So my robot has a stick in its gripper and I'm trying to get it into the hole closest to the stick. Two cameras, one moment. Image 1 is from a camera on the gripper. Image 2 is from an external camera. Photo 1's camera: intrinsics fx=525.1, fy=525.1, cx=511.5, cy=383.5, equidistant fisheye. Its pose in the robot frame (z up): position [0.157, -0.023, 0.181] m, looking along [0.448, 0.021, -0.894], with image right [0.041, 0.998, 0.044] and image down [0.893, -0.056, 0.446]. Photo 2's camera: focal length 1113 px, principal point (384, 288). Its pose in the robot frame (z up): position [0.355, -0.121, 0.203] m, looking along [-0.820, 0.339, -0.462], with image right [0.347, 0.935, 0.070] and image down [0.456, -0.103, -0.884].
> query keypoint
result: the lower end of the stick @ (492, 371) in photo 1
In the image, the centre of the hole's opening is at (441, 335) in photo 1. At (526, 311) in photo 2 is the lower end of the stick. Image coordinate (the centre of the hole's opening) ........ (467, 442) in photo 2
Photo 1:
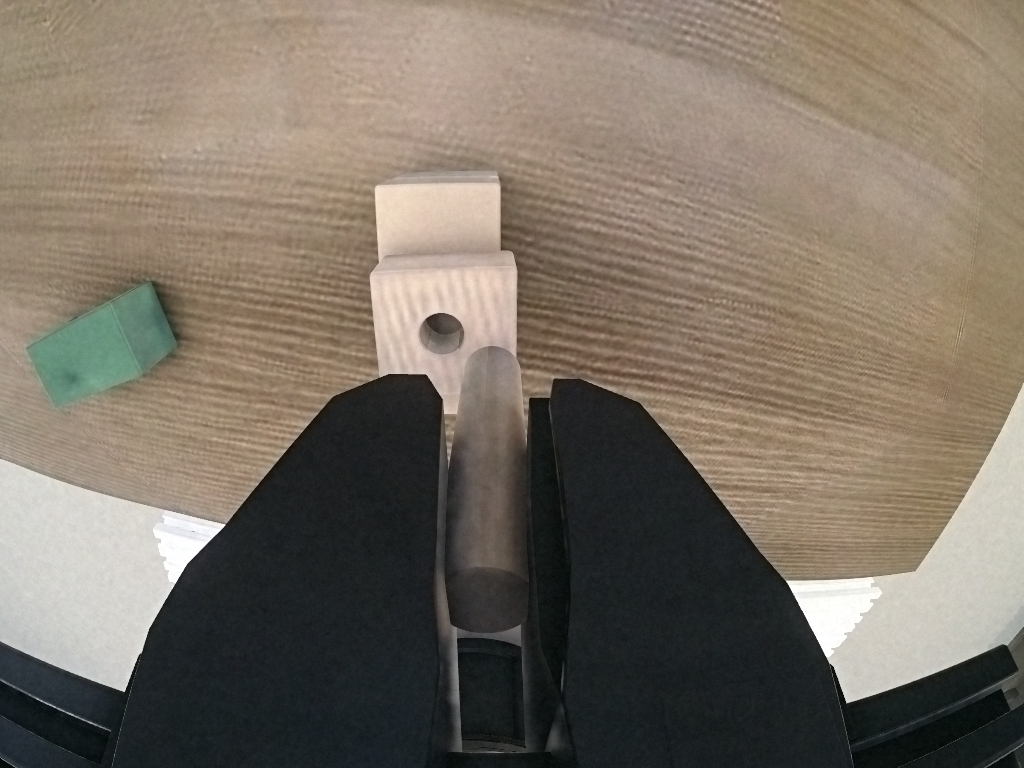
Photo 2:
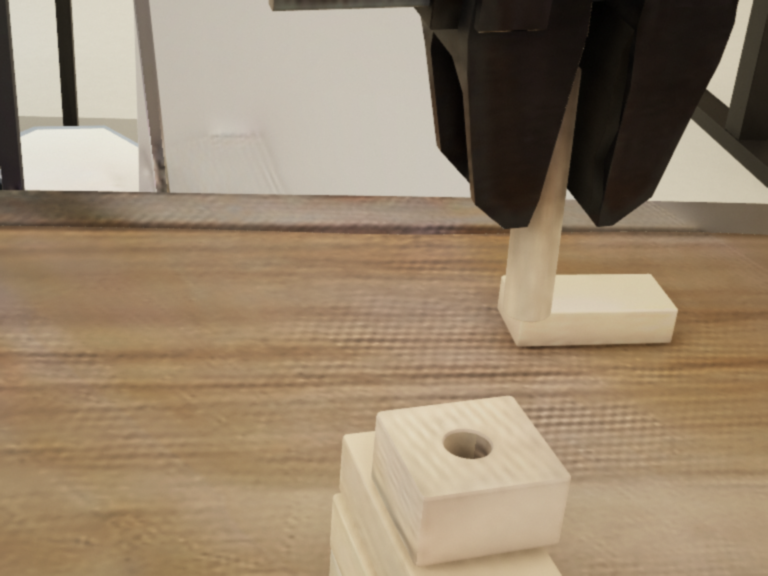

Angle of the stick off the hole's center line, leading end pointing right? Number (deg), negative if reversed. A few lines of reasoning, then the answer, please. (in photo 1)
Leading end at (492, 371)
30 mm back along its center line: (488, 482)
If it were straight, that would be at (495, 484)
The difference has a component of 7.3 px left
At about 8.85 px/mm, that's 7.3 / 8.85 = 0.8 mm
Its back end leans asin(0.8 / 30) = 2° that way, so its leading end points right
=> 2

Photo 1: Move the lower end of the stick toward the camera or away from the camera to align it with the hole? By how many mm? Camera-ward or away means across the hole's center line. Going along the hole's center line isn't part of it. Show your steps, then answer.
Photo 1: leading end at (492, 371), hole at (441, 335)
Photo 2: leading end at (526, 311), hole at (467, 442)
Let g be the gap along the axis, d the offset away from photo 1's camera, and s the offset to the right in photo 1
s ≈ 9.9 mm
In photo 1 it looks 3.9 mm out along the axis: 0.37 g + 0.92 d - 0.11 s = 3.9
In photo 2 it looks 26.1 mm out along the axis: 0.82 g - 0.54 d + 0.18 s = 26.1
Solving: g = 26.3 mm, d = -5.1 mm
=> away, 5.1 mm

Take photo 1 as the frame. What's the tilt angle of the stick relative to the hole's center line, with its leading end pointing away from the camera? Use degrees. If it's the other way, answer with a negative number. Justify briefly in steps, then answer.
Leading end at (492, 371)
30 mm back along its center line: (488, 482)
If it were straight, that would be at (495, 484)
The difference has a component of 1.1 px toward the camera
At about 7.04 px/mm, that's 1.1 / 7.04 = 0.2 mm
Its back end leans asin(0.2 / 30) = 0° that way
=> 0
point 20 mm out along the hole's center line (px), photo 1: (432, 376)
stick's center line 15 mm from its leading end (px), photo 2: (534, 239)
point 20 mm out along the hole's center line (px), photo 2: (479, 354)
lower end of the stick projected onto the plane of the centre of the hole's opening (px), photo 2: (509, 425)
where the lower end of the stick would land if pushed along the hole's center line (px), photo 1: (491, 317)
